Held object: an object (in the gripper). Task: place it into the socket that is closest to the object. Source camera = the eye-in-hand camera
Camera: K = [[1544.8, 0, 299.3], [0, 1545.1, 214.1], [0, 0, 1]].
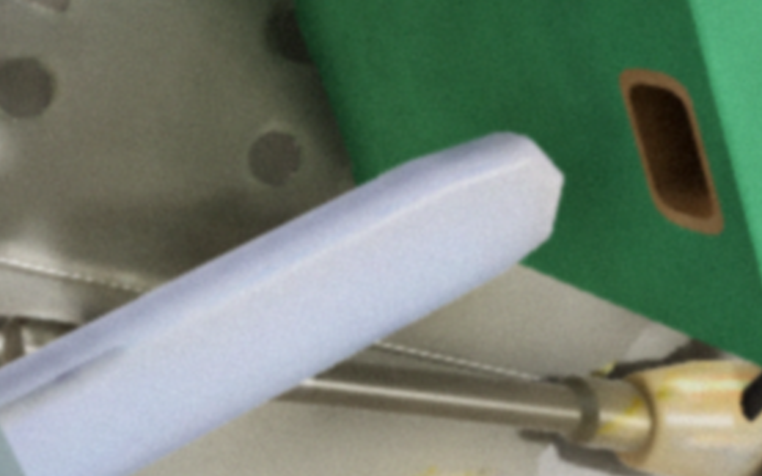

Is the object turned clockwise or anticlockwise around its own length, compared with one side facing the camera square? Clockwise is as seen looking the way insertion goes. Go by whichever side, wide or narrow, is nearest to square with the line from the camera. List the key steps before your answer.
Across its leading end, its midline runs from (538, 136) to (556, 191)
Square to the camera, that would run from (533, 137) to (562, 191)
So it's rolled about 22° clockwise
Answer: clockwise
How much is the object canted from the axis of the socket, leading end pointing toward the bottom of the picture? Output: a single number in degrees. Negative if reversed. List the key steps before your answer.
Leading end at (547, 164)
50 mm back along its center line: (111, 395)
If it were straight, that would be at (109, 389)
The difference has a component of 6.0 px toward the bottom of the picture
At about 10.79 px/mm, that's 6.0 / 10.79 = 0.6 mm
Its tail end leans asin(0.6 / 50) = 1° that way, so its leading end points toward the top of the picture
Answer: -1
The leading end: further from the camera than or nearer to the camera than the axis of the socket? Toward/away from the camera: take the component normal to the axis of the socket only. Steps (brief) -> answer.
Leading end at (547, 164), socket at (670, 151)
Gap along the axis ≈ 8.4 mm
Pushed straight in, it lands at (613, 130)
Its miss has a component of 40.4 px further from the camera
Scale that way ≈ 4.89 px/mm
Offset = 40.4 / 4.89 = 8.3 mm
Answer: further
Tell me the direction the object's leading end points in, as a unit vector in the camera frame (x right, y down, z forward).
[0.85, -0.44, 0.28]
